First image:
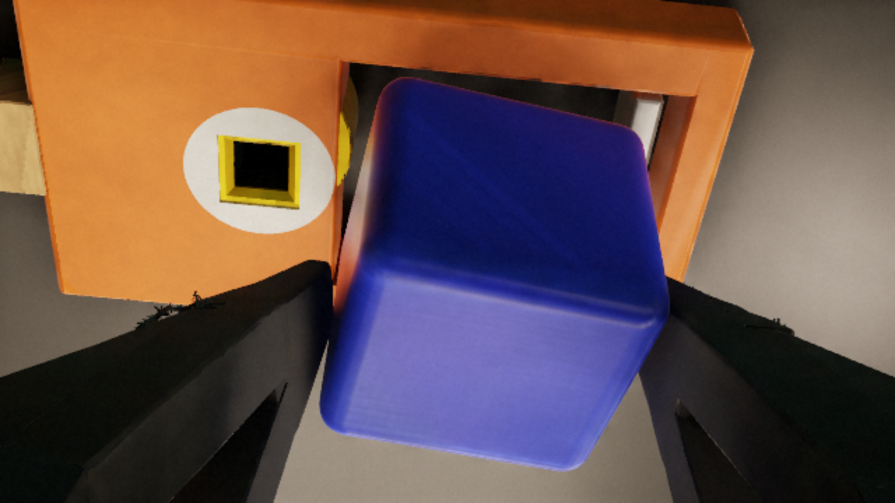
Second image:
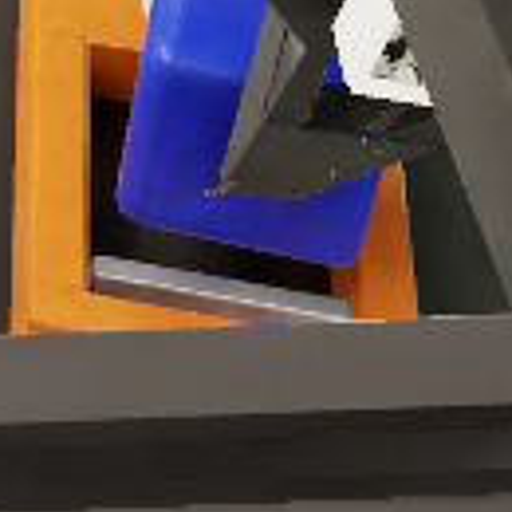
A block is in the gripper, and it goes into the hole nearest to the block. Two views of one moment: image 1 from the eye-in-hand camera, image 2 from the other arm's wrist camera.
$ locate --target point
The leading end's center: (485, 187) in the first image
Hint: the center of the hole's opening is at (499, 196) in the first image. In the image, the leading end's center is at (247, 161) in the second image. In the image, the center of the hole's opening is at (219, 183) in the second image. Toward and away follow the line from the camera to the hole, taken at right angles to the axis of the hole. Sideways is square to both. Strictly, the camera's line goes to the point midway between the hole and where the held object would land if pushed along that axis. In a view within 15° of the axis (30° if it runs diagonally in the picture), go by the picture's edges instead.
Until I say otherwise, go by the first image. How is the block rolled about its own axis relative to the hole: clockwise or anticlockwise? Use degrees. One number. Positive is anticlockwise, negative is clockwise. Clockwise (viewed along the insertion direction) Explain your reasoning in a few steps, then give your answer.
Across its leading end, its midline runs from (367, 162) to (600, 211)
Matched to the hole, that would run from (365, 176) to (604, 198)
So it's rolled about 8° clockwise
So: -8
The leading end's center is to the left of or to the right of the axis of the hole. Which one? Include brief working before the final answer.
Leading end at (485, 187), hole at (499, 196)
Gap along the axis ≈ 3.4 mm
Pushed straight in, it lands at (485, 175)
Its miss has a component of 13.7 px to the left
Scale that way ≈ 6.04 px/mm
Offset = 13.7 / 6.04 = 2.3 mm
So: Left
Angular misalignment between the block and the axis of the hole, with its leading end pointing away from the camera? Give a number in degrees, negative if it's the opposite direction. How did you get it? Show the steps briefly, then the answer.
If it were straight, the block would be seen about 35° from end-on
It's seen about 40° from end-on
Its tail end leans 40 - 35 = 5° further from the camera, so its leading end points nearer to the camera
So: -5
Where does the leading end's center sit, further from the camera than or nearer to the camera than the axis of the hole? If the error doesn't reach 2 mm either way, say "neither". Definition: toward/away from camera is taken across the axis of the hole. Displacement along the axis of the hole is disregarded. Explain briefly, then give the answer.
The first image: leading end at (485, 187), hole at (499, 196)
The second image: leading end at (247, 161), hole at (219, 183)
Let g be the gap along the axis, d the offset away from the first image's camera, and s the offset to the right in the first image
s ≈ -2.3 mm
In the first image it looks -1.5 mm out along the axis: 0.58 g + 0.82 d + 0.01 s = -1.5
In the second image it looks 5.1 mm out along the axis: 0.7 g - 0.29 d - 0.66 s = 5.1
Solving: g = 3.4 mm, d = -4.2 mm
So: Nearer
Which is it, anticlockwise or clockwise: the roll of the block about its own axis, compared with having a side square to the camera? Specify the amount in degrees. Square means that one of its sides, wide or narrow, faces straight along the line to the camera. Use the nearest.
Clockwise, 15°
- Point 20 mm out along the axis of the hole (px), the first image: (501, 272)
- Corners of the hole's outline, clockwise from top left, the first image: (339, 60), (694, 96), (635, 312), (329, 283)
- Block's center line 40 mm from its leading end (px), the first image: (485, 379)
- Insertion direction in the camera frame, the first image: [0.03, -0.62, 0.79]
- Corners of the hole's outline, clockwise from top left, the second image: (86, 38), (341, 84), (365, 342), (86, 291)
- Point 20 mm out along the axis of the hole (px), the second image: (248, 101)
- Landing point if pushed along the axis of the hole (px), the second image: (242, 174)
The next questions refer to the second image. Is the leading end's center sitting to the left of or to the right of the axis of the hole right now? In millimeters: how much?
Right, 2.9 mm
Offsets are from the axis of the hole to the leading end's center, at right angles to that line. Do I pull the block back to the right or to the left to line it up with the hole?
left
